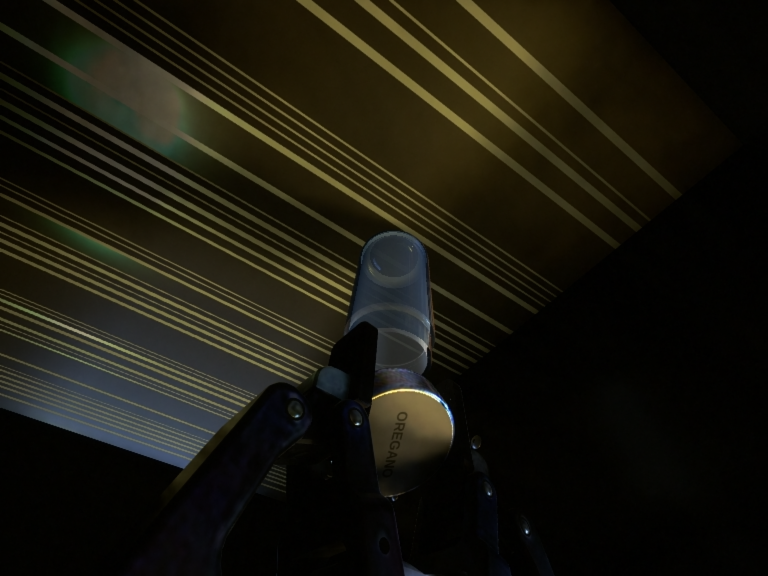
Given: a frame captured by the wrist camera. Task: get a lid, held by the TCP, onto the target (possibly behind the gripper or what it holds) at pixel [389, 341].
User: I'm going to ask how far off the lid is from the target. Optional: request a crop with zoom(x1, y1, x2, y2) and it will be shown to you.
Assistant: zoom(250, 260, 520, 530)
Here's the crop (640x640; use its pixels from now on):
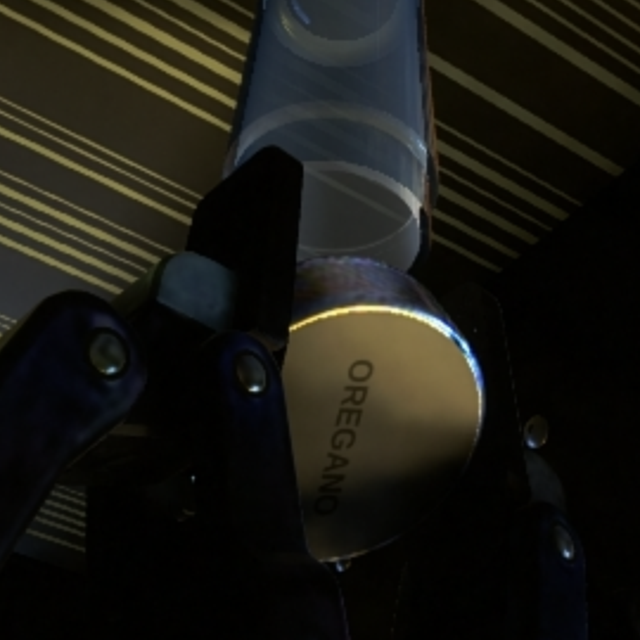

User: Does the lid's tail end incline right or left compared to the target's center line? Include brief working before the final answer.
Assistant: Leading end at (321, 381)
10 mm back along its center line: (339, 422)
If it were straight, that would be at (318, 440)
The difference has a component of 19.8 px right
At about 6.75 px/mm, that's 19.8 / 6.75 = 2.9 mm
Its tail end leans asin(2.9 / 10) = 17° that way, so its leading end points left
Answer: right

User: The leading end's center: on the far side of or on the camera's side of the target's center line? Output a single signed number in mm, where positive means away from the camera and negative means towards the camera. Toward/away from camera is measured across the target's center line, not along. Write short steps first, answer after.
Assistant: Leading end at (321, 381), target at (329, 193)
Gap along the axis ≈ 42.2 mm
Pushed straight on, it lands at (332, 193)
Its miss has a component of 0.0 px away from the camera
Scale that way ≈ 3.65 px/mm
Offset = 0.0 / 3.65 = 0.0 mm
Answer: 0.0

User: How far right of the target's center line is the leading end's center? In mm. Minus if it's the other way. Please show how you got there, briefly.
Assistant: Leading end at (321, 381), target at (329, 193)
Gap along the axis ≈ 42.2 mm
Pushed straight on, it lands at (332, 193)
Its miss has a component of 2.3 px right
Scale that way ≈ 5.04 px/mm
Offset = 2.3 / 5.04 = 0.5 mm
Answer: 0.5

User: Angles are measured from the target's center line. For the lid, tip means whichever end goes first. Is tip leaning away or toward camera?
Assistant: away

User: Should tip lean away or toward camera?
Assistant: toward
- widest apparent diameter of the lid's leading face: 284 px
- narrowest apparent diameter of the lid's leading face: 230 px
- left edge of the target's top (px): (223, 187)
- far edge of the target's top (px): (325, 265)
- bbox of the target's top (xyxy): [225, 111, 435, 264]
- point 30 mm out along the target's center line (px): (322, 317)
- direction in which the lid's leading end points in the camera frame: [-0.26, -0.26, 0.93]
